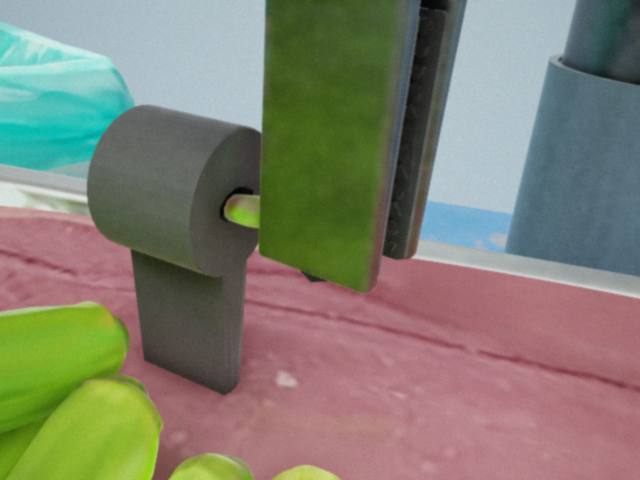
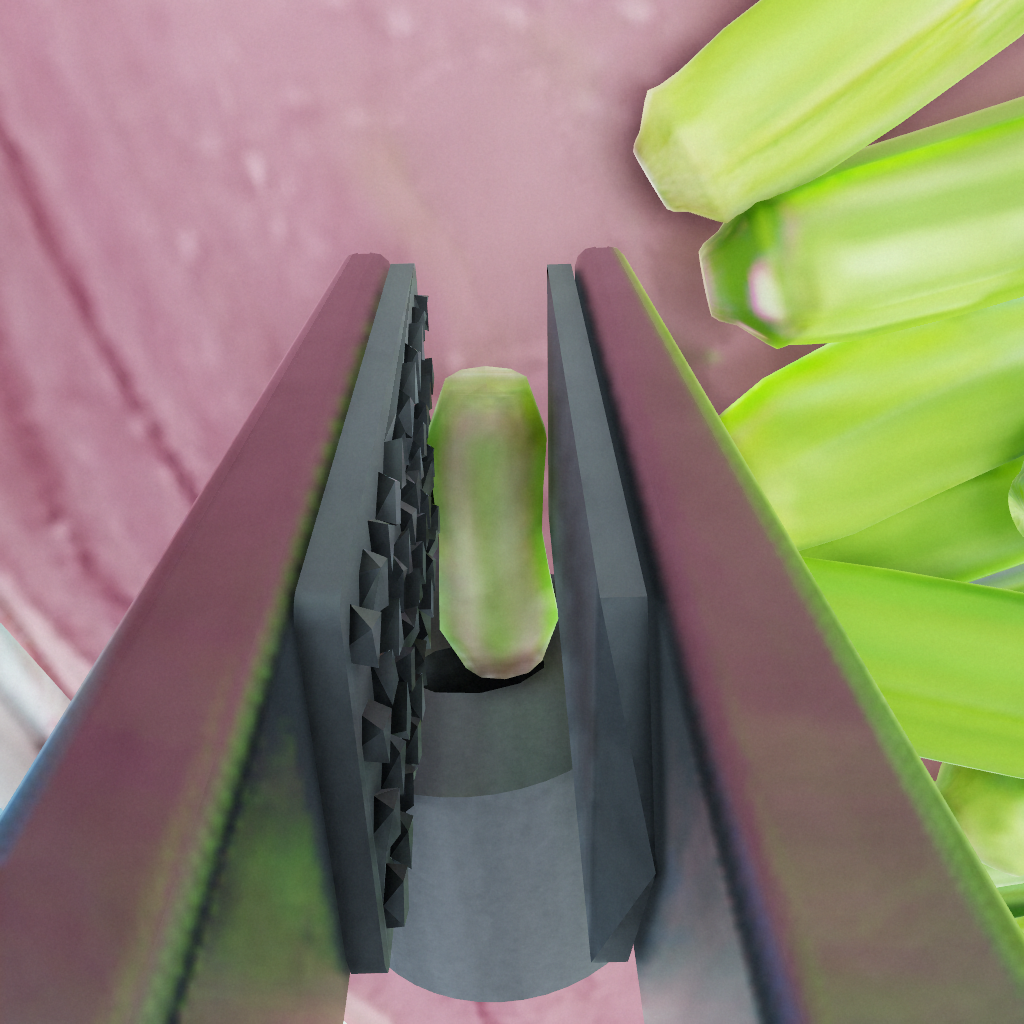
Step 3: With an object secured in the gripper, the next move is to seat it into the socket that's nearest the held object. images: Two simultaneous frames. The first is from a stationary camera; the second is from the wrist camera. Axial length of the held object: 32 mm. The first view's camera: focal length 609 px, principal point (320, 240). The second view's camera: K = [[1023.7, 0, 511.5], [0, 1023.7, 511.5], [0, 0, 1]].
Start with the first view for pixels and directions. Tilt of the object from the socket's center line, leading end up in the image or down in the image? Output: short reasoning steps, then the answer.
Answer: Leading end at (234, 207)
10 mm back along its center line: (271, 214)
If it were straight, that would be at (271, 217)
The difference has a component of 3.6 px up in the image
At about 4.48 px/mm, that's 3.6 / 4.48 = 0.8 mm
Its rear end leans asin(0.8 / 10) = 5° that way, so its leading end points down in the image
=> down
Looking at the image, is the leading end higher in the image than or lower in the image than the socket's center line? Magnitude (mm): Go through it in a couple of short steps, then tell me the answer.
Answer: Leading end at (234, 207), socket at (237, 203)
Gap along the axis ≈ 1.1 mm
Pushed straight in, it lands at (230, 205)
Its miss has a component of 4.0 px down in the image
Scale that way ≈ 4.3 px/mm
Offset = 4.0 / 4.3 = 0.9 mm
=> lower, 0.9 mm
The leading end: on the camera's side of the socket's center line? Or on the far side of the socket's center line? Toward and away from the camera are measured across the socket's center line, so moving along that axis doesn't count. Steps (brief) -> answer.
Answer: The first view: leading end at (234, 207), socket at (237, 203)
The second view: leading end at (503, 657), socket at (476, 666)
Let g be the gap along the axis, d the offset away from the first view's camera, and s the offset downward in the first view
s ≈ 0.9 mm
In the first view it looks -0.5 mm out along the axis: 0.86 g + 0.51 d = -0.5
In the second view it looks 2.8 mm across the axis (right is positive): -0.86 d + 0.52 s = 2.8
Solving: g = 1.0 mm, d = -2.7 mm
=> camera's side
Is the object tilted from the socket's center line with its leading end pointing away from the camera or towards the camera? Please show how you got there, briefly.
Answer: If it were straight, the object would be seen about 59° from end-on
It's seen about 56° from end-on
Its rear end leans 59 - 56 = 3° towards the camera, so its leading end points away from the camera
=> away
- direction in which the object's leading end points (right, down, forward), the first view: [-0.89, -0.18, 0.42]
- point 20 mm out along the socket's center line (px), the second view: (452, 498)
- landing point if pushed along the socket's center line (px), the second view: (504, 666)
